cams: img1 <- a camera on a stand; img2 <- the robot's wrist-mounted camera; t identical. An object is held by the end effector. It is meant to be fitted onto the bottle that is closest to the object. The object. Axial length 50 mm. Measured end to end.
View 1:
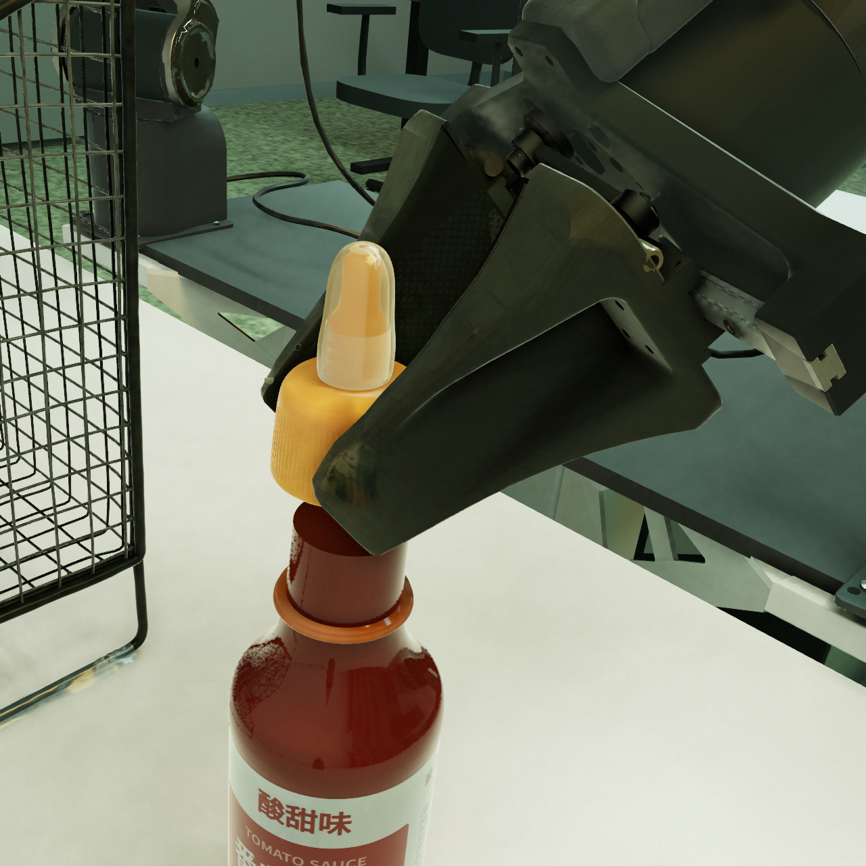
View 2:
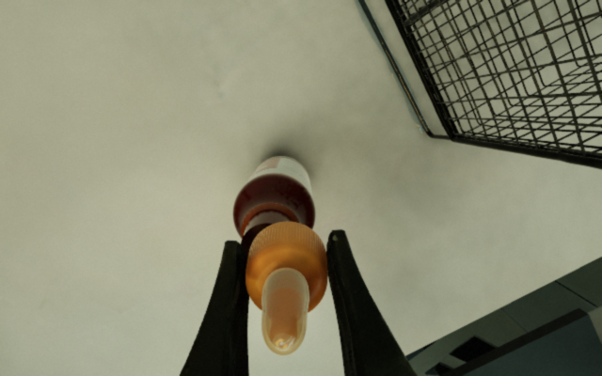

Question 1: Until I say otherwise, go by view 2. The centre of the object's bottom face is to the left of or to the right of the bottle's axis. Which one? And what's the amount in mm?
Right, 9.0 mm
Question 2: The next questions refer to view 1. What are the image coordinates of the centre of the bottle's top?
(352, 521)
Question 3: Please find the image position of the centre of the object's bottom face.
(347, 470)
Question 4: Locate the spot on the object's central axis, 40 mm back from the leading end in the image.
(360, 293)
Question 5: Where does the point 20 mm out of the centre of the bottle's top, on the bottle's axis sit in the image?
(357, 437)
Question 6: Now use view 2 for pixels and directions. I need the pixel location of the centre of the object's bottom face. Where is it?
(287, 257)
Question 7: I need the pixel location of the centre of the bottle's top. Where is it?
(267, 249)
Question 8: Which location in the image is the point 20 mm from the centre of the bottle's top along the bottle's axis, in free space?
(262, 271)
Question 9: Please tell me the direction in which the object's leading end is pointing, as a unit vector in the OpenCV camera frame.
[-0.02, -0.23, 0.97]
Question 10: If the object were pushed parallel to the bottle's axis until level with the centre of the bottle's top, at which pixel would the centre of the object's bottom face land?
(288, 250)
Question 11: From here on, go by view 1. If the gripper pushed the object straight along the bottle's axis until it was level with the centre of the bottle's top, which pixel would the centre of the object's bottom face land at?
(345, 497)
